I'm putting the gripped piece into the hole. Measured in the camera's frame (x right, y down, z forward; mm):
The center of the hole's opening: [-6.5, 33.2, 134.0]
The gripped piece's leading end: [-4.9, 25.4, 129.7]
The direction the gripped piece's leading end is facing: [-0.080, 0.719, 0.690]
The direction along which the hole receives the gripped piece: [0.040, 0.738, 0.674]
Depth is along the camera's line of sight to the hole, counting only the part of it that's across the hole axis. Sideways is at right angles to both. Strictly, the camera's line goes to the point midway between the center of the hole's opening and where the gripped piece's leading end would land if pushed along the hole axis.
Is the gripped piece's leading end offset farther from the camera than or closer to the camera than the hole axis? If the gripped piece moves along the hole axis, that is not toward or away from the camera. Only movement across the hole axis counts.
farther

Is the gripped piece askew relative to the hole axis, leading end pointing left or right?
left

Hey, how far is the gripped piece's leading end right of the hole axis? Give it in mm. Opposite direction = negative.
2.2

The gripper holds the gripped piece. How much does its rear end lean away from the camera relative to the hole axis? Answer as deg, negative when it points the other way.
-2.3
